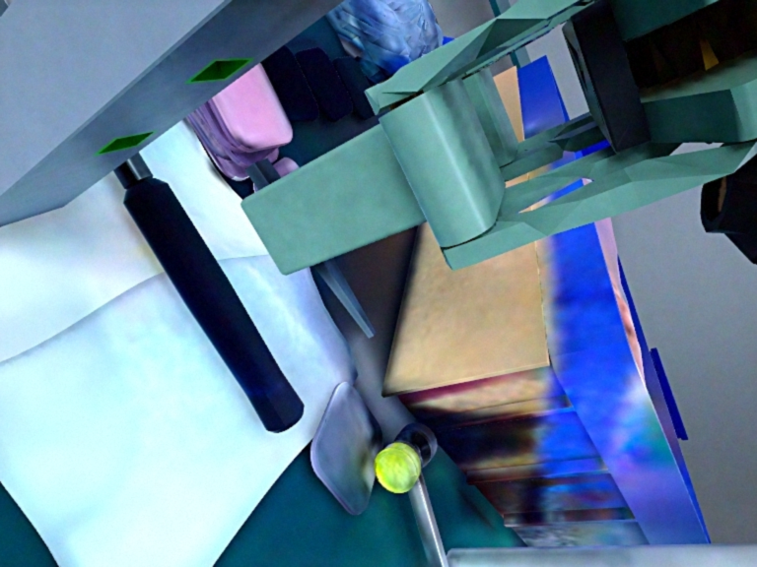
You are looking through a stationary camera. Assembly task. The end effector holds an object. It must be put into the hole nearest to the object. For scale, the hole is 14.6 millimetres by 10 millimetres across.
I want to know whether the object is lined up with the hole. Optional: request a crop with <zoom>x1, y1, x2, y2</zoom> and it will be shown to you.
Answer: <zoom>140, 10, 350, 220</zoom>
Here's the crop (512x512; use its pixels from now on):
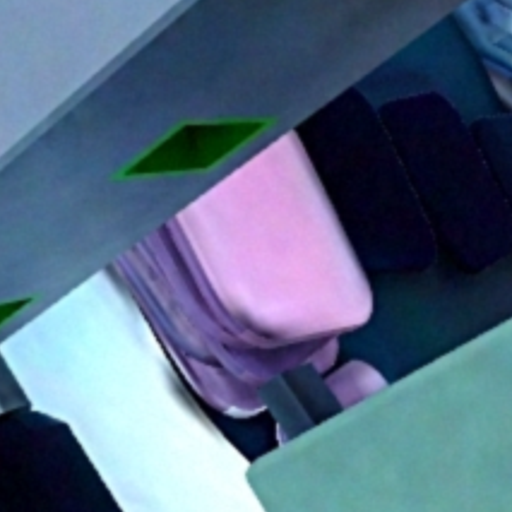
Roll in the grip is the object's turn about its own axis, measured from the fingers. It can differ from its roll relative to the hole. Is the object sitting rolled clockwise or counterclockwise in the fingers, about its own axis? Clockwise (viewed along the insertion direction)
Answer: clockwise
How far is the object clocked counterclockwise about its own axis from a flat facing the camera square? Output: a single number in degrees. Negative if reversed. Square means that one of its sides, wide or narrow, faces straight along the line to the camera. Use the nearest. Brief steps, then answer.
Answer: Across its leading end, its midline runs from (272, 384) to (295, 367)
Square to the camera, that would run from (269, 384) to (297, 366)
So it's rolled about 28° counterclockwise
Answer: 28
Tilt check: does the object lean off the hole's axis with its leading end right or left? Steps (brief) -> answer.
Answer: Leading end at (283, 375)
10 mm back along its center line: (334, 450)
If it were straight, that would be at (327, 454)
The difference has a component of 7.7 px right
At about 8.52 px/mm, that's 7.7 / 8.52 = 0.9 mm
Its back end leans asin(0.9 / 10) = 5° that way, so its leading end points left
Answer: left
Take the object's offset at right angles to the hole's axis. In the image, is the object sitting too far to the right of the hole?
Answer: No
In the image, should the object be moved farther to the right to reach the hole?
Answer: Yes
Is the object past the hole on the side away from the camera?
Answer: Yes
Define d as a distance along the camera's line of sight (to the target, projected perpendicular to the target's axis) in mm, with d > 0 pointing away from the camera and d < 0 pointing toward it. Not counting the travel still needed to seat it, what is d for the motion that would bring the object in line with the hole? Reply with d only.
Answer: -2.9
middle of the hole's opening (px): (196, 148)
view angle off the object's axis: 83°
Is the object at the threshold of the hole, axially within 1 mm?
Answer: no
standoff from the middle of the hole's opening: 24.5 mm
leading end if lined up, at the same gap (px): (313, 358)
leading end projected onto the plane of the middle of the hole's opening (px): (168, 170)
